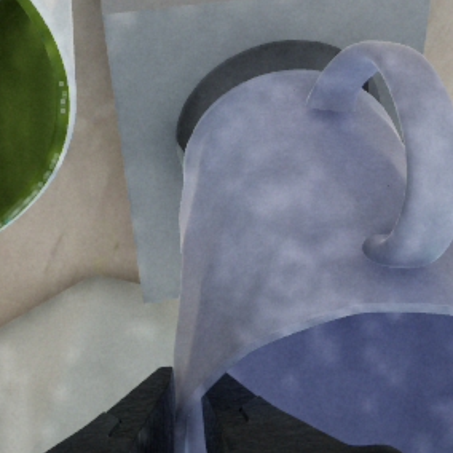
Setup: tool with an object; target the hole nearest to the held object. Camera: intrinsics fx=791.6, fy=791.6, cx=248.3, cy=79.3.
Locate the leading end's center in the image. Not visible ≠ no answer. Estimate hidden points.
[288, 155]
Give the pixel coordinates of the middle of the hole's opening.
[280, 129]
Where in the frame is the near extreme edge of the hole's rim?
[250, 48]
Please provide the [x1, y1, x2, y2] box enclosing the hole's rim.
[176, 40, 381, 207]
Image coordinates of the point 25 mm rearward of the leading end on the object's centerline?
[302, 206]
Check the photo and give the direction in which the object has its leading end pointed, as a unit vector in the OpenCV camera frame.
[-0.12, -0.55, 0.83]
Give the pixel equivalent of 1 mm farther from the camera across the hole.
2.2
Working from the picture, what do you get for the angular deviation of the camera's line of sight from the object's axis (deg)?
40
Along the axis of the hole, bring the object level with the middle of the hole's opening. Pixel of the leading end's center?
[280, 131]
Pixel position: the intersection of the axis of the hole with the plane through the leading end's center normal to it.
[289, 153]
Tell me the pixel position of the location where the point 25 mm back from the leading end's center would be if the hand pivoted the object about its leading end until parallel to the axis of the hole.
[308, 207]
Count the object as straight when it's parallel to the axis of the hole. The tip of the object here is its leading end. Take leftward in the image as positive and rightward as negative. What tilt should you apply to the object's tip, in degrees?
4°
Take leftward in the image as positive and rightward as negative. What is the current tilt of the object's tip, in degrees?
-4°
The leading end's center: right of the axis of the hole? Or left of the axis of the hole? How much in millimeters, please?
0.4 mm left
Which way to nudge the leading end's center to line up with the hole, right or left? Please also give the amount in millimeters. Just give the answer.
0.4 mm right
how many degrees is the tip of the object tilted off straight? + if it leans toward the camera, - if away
-2°
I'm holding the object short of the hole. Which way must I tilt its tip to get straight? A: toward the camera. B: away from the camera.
A
